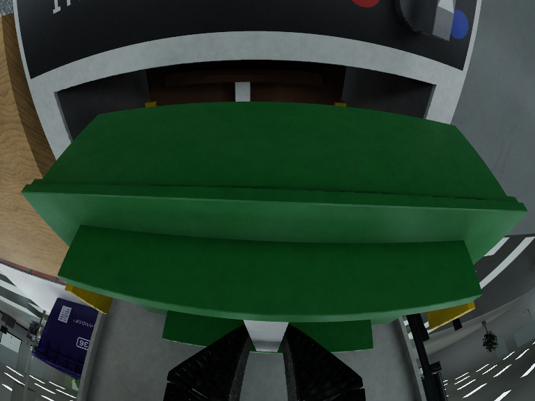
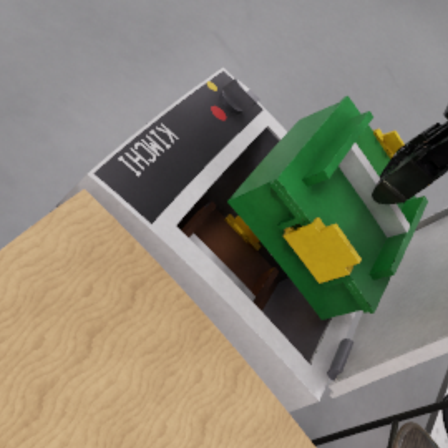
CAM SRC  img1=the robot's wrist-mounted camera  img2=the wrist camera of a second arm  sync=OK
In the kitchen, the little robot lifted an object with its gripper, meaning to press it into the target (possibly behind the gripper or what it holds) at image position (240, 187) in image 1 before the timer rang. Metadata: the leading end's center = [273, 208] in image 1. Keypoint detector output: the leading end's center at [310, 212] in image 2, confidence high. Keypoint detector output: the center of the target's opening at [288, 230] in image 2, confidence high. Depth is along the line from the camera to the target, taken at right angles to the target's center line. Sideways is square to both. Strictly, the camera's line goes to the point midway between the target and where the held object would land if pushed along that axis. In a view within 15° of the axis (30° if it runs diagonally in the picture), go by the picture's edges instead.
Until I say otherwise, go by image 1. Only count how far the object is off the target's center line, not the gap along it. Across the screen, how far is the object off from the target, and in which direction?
22.3 mm to the right

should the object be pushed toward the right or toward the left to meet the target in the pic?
toward the left

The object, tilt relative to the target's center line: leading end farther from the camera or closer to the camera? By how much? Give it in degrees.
6° closer

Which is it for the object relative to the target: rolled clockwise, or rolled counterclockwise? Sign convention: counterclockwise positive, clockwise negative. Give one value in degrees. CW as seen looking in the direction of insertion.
+1

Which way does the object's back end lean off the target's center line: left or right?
Left

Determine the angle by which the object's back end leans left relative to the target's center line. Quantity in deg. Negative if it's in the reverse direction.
+5

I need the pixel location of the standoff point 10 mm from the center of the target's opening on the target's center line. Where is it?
[239, 196]

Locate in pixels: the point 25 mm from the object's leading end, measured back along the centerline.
[271, 240]

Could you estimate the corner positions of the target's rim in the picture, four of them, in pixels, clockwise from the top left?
[53, 92], [436, 84], [367, 251], [128, 253]

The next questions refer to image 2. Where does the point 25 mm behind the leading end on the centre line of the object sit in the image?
[331, 204]

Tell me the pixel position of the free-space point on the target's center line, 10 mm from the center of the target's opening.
[296, 226]

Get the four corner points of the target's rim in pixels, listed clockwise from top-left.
[267, 125], [367, 239], [310, 365], [175, 225]

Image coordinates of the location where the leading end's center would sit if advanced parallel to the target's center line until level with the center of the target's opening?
[294, 221]

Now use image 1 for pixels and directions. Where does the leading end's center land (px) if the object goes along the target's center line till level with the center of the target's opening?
[271, 187]
